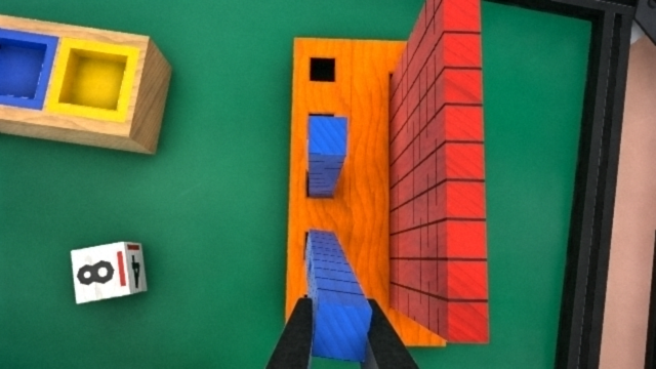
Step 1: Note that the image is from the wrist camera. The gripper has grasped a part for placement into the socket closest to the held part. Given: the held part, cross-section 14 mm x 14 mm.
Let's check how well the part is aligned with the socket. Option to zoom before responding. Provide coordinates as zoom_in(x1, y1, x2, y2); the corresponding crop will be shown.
zoom_in(270, 180, 380, 290)
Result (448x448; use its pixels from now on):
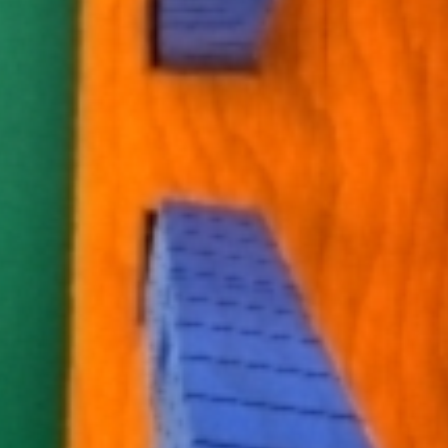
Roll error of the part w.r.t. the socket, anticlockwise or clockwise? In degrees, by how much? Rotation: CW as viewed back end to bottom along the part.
clockwise, 7°
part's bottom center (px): [204, 256]
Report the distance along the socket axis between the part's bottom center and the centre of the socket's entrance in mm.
Unclear when looking along the axis: probably 3 to 33 mm. A look from the side would settle it.
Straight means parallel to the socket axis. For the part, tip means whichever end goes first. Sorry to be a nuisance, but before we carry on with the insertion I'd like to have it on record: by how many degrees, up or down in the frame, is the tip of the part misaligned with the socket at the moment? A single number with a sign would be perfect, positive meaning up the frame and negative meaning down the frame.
+11°
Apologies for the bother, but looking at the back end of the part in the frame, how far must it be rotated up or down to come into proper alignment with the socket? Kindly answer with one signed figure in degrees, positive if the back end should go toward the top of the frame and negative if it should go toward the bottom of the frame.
+11°
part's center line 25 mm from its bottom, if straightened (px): [208, 250]
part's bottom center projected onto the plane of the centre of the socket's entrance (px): [201, 261]
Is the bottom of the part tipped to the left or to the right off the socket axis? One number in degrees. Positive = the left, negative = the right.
1
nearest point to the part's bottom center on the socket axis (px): [201, 260]
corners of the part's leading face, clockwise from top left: [160, 196], [264, 212], [248, 316], [144, 301]
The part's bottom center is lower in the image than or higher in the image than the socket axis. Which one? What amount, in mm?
higher, 1 mm
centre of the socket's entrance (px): [198, 265]
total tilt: 11°
